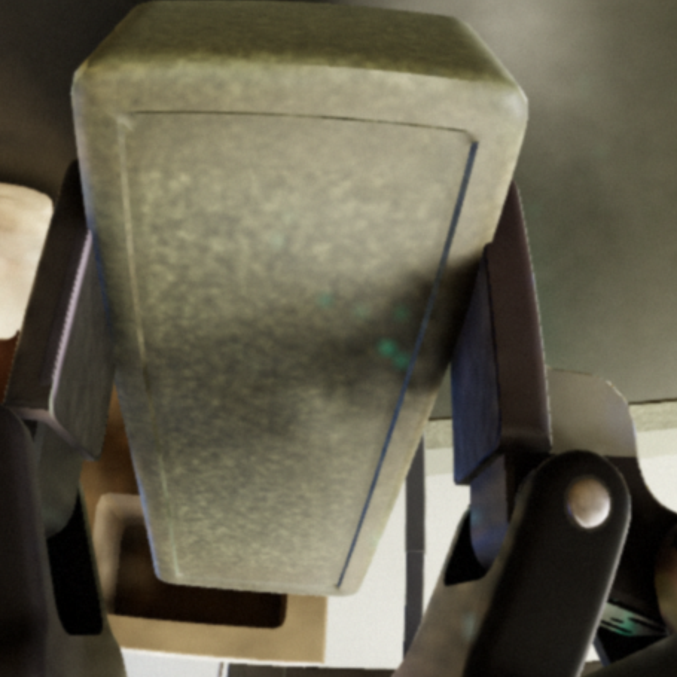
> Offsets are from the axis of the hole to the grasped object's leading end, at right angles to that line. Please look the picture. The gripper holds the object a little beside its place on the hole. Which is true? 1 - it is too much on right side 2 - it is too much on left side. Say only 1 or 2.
1
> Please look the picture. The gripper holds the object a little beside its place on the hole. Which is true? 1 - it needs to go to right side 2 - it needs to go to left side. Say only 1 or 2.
2
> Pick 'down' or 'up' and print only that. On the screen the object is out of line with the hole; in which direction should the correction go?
down
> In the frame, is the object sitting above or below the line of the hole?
Above
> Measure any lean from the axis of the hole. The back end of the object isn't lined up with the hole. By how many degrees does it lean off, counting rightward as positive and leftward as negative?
+2°
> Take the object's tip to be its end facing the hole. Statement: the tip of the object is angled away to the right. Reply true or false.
false
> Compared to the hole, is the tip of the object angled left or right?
Left.
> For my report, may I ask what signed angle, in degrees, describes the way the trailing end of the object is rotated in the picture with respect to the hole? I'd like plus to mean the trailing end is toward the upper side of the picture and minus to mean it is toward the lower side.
+16°
